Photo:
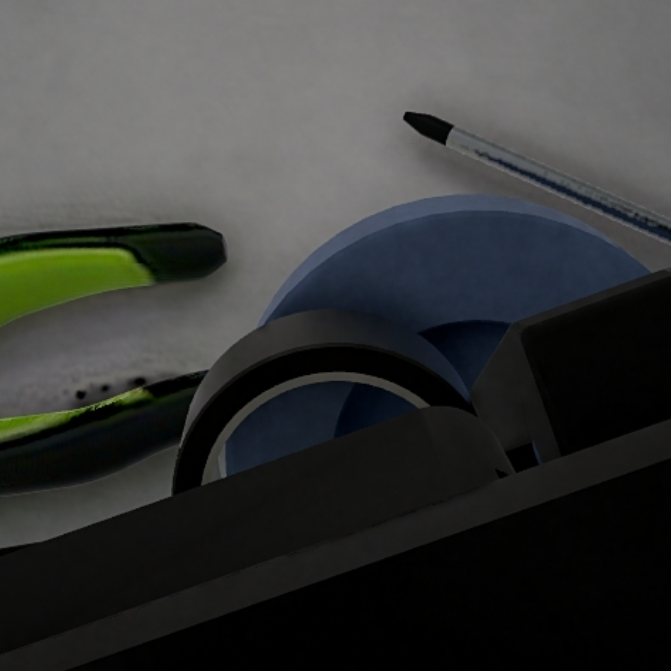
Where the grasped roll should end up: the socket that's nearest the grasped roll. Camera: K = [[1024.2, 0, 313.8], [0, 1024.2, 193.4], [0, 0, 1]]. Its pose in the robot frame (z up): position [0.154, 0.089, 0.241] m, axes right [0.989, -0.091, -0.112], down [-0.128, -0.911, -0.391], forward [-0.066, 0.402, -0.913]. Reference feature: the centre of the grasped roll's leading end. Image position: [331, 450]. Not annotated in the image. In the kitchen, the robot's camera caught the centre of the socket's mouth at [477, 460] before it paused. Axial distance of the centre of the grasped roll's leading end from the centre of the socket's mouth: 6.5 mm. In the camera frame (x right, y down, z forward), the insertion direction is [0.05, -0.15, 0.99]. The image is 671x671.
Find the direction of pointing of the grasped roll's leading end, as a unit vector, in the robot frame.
[-0.06, 0.57, -0.82]
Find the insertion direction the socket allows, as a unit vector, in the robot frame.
[0.00, 0.53, -0.85]
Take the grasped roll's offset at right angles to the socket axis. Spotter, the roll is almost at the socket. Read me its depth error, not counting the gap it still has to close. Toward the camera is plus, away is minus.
+7.0 mm
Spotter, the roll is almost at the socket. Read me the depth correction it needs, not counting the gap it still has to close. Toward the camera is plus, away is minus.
-7.0 mm
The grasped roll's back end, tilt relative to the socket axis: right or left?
right
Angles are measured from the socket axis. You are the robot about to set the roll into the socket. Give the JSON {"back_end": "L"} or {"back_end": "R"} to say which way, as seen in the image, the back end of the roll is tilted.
{"back_end": "R"}
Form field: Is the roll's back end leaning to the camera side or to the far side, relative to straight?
The back end leans 2° to the far side.
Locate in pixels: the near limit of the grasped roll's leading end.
[315, 308]
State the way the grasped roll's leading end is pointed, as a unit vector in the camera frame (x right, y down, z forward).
[-0.02, -0.19, 0.98]
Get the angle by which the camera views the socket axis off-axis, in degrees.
24°
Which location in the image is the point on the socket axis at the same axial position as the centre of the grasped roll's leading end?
[481, 476]
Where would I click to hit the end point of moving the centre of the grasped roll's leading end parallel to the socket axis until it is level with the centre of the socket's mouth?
[332, 435]
